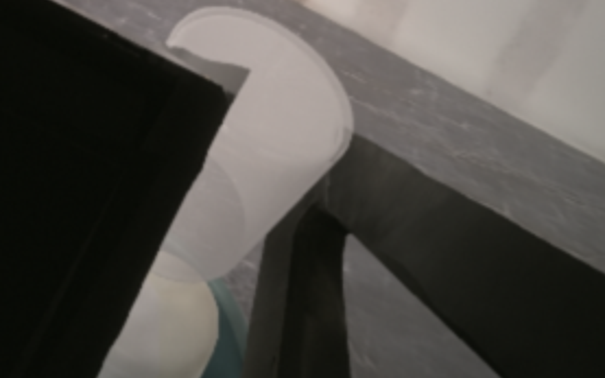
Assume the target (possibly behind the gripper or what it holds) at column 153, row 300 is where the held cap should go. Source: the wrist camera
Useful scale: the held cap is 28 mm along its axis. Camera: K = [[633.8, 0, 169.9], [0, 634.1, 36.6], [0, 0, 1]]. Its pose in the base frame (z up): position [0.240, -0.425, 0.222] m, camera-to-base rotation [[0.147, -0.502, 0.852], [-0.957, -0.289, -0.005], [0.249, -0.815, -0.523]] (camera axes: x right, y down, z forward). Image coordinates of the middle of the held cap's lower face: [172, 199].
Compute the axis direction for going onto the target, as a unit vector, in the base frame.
[0.00, 0.00, -1.00]
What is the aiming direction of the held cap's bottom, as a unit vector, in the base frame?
[0.10, 0.19, -0.98]
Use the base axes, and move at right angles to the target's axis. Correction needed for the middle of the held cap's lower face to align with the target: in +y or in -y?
-y
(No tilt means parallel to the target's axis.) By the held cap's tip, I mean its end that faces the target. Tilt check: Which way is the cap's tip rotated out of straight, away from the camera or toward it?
The tip is rotated 4.2° away from the camera.
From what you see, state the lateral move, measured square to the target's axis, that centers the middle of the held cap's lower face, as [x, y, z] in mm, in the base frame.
[-4.3, -2.1, 0.0]
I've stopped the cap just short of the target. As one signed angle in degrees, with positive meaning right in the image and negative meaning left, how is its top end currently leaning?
11.6°
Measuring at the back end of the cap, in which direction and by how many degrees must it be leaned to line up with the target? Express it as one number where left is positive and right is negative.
+11.6°
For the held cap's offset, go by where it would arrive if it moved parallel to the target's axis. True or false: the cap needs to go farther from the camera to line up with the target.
False
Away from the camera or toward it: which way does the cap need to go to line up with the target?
toward
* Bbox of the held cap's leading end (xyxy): [90, 129, 249, 283]
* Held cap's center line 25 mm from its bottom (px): [256, 89]
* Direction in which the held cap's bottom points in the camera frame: [-0.41, 0.69, 0.59]
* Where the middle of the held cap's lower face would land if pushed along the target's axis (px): [145, 273]
